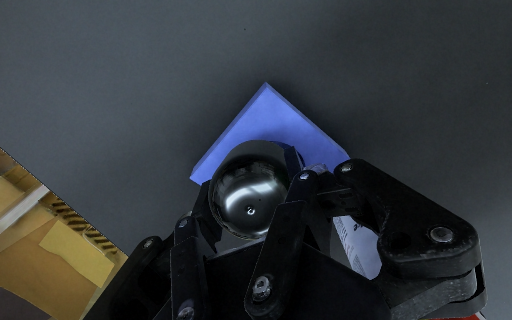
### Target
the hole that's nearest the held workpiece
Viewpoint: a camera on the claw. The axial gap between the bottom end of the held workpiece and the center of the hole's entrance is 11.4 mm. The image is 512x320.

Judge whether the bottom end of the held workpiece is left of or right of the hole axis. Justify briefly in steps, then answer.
Leading end at (258, 176), hole at (269, 174)
Gap along the axis ≈ 11.4 mm
Pushed straight in, it lands at (257, 168)
Its miss has a component of 11.4 px left
Scale that way ≈ 1.34 px/mm
Offset = 11.4 / 1.34 = 8.5 mm
Answer: Left
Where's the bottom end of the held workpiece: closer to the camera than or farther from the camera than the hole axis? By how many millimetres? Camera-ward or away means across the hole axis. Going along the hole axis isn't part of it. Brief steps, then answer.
Leading end at (258, 176), hole at (269, 174)
Gap along the axis ≈ 11.4 mm
Pushed straight in, it lands at (257, 168)
Its miss has a component of 6.7 px closer to the camera
Scale that way ≈ 1.16 px/mm
Offset = 6.7 / 1.16 = 5.8 mm
Answer: Closer, 5.8 mm
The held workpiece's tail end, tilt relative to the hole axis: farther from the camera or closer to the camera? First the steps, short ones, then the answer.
If it were straight, the held workpiece would be seen about 32° from end-on
It's seen about 20° from end-on
Its tail end leans 32 - 20 = 12° closer to the camera, so its leading end points farther from the camera
Answer: Closer
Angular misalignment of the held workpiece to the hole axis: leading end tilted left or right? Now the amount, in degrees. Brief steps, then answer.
Leading end at (258, 176)
50 mm back along its center line: (250, 207)
If it were straight, that would be at (260, 225)
The difference has a component of 8.0 px left
At about 1.89 px/mm, that's 8.0 / 1.89 = 4.2 mm
Its tail end leans asin(4.2 / 50) = 5° that way, so its leading end points right
Answer: Right, 5 degrees
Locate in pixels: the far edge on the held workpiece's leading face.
(260, 210)
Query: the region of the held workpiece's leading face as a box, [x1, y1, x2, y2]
[221, 139, 296, 210]
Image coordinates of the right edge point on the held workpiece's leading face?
(296, 174)
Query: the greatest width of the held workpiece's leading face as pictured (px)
75 px
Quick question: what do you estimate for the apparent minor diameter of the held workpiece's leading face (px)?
70 px
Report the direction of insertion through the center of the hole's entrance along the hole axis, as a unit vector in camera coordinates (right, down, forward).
[-0.02, -0.47, 0.88]
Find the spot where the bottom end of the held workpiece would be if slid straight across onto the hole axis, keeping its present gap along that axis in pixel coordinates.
(270, 182)
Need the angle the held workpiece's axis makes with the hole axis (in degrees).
14 degrees
